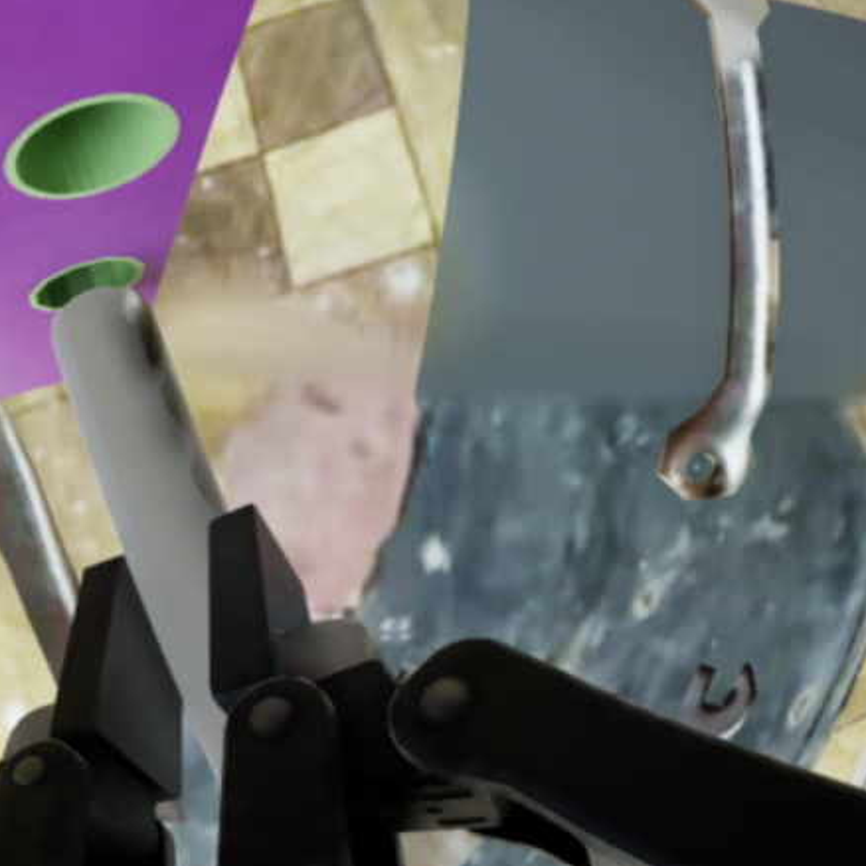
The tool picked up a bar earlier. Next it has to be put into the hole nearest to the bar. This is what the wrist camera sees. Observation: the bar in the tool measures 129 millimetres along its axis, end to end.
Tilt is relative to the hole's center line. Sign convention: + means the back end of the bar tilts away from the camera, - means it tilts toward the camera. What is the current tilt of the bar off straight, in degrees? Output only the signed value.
-2.8
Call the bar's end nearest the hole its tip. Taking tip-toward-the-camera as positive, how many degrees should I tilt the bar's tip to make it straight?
2.8 degrees
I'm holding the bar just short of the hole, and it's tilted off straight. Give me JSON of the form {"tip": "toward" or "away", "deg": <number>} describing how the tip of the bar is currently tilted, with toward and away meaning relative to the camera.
{"tip": "away", "deg": 2.8}
